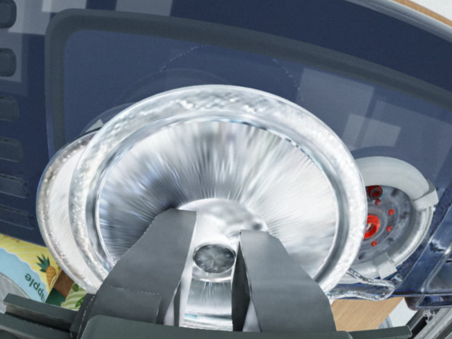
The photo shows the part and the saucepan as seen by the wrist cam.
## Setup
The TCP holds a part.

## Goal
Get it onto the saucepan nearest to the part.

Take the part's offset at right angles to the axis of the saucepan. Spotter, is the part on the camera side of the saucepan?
Yes
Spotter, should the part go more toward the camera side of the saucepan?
No
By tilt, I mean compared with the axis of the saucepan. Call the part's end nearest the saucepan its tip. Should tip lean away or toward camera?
toward
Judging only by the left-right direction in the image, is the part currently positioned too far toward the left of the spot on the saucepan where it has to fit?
No
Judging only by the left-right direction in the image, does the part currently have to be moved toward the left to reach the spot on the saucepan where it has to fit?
Yes
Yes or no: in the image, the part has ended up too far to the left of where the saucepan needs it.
No
